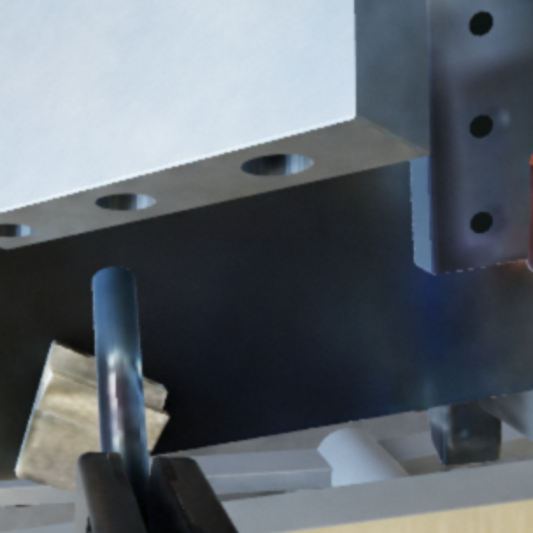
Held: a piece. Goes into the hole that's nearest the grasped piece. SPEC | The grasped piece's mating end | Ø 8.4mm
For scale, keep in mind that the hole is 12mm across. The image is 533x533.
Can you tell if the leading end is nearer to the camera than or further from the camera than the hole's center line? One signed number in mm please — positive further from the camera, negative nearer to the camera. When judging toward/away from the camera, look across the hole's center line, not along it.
-1.7
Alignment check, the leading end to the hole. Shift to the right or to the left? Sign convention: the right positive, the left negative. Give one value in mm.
2.1
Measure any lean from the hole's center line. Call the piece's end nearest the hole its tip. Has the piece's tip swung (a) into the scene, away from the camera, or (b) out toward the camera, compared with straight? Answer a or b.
a
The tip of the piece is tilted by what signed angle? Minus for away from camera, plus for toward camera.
-25°
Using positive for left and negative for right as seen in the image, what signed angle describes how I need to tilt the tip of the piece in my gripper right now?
-3°
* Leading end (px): (113, 278)
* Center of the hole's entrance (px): (125, 202)
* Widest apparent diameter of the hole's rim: 60 px
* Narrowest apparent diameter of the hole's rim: 17 px
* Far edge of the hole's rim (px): (124, 210)
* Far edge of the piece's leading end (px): (114, 290)
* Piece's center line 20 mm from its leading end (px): (118, 364)
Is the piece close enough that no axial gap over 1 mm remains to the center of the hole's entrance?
No
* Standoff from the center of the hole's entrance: 16.0 mm
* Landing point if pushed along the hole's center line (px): (114, 200)
